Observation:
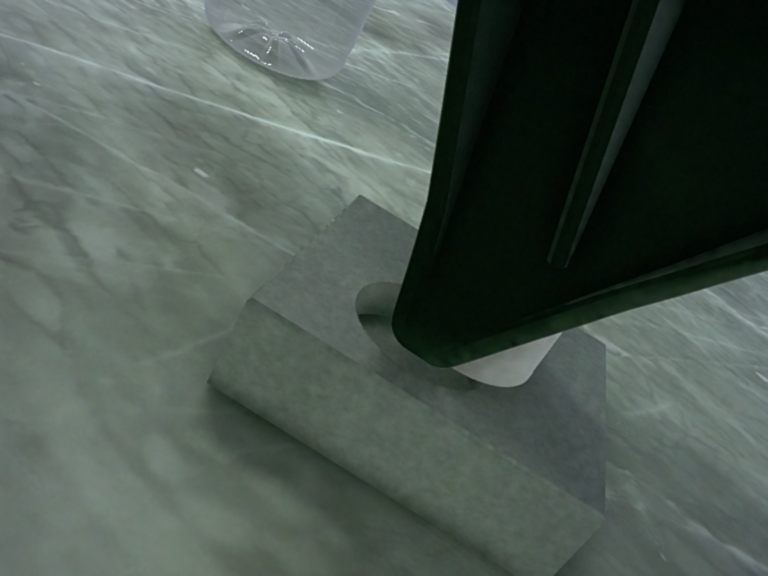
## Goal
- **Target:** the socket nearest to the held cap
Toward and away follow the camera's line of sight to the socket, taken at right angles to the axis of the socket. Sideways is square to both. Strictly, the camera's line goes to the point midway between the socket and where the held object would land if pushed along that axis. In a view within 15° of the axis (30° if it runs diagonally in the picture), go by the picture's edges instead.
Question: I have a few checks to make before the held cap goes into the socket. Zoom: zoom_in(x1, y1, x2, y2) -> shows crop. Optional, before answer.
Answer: zoom_in(270, 110, 600, 440)
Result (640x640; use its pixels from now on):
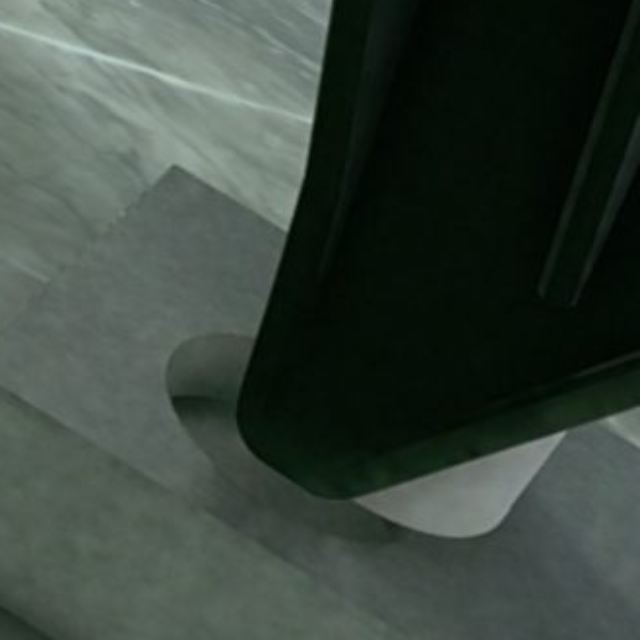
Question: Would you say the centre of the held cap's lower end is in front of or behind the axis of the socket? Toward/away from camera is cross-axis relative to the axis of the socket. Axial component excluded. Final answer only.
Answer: Behind
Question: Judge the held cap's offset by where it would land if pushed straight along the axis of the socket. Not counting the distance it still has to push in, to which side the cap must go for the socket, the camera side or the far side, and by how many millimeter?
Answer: To the camera side, 5 mm.
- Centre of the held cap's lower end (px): (382, 432)
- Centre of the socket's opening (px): (303, 432)
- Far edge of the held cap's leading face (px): (415, 379)
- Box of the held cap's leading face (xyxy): [254, 338, 506, 538]
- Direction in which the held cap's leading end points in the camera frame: [-0.45, 0.75, 0.48]
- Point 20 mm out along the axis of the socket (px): (403, 278)
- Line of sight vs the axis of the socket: 61 degrees
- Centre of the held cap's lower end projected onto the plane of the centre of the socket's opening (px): (369, 450)
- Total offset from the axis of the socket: 8 mm
